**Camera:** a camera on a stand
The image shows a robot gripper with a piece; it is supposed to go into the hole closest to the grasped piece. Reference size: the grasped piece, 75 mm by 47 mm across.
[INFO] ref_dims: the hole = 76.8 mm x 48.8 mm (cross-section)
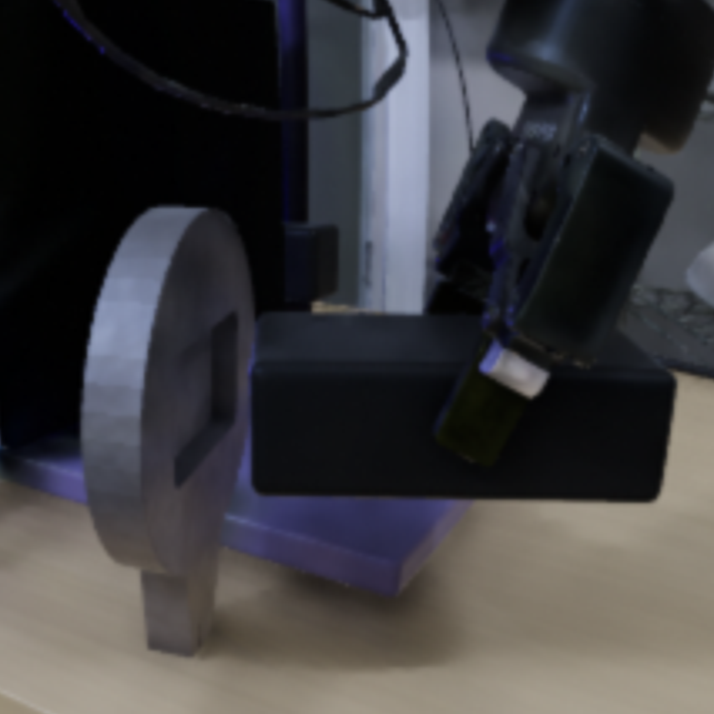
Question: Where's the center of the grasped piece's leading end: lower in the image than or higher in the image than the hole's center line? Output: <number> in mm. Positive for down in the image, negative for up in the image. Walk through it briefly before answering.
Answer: Leading end at (253,397), hole at (208,393)
Gap along the axis ≈ 18.8 mm
Pushed straight in, it lands at (204,391)
Its miss has a component of 1.2 px up in the image
Scale that way ≈ 2.71 px/mm
Offset = 1.2 / 2.71 = 0.4 mm
=> -0.4
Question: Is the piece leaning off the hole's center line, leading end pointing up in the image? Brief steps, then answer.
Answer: Leading end at (253,397)
50 mm back along its center line: (391,398)
If it were straight, that would be at (390,414)
The difference has a component of 15.8 px up in the image
At about 2.85 px/mm, that's 15.8 / 2.85 = 5.5 mm
Its rear end leans asin(5.5 / 50) = 6° that way, so its leading end points down in the image
=> No
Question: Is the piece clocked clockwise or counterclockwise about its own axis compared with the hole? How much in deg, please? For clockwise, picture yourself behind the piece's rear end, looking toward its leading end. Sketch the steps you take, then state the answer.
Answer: Across its leading end, its midline runs from (252,338) to (254,454)
Matched to the hole, that would run from (252,338) to (254,454)
So it's rolled about 0°
=> 0°
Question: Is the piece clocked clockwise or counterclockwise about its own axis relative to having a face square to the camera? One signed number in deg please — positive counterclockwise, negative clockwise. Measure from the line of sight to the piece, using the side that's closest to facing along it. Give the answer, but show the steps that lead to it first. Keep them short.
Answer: Across its leading end, its midline runs from (252,338) to (254,454)
Square to the camera, that would run from (253,336) to (253,458)
So it's rolled about 19° counterclockwise
=> 19
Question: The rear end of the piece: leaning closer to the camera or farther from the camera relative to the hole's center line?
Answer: Farther
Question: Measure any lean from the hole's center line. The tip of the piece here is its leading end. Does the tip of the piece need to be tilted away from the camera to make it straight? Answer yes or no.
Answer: yes
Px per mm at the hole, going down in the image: 2.7
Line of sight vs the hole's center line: 73°
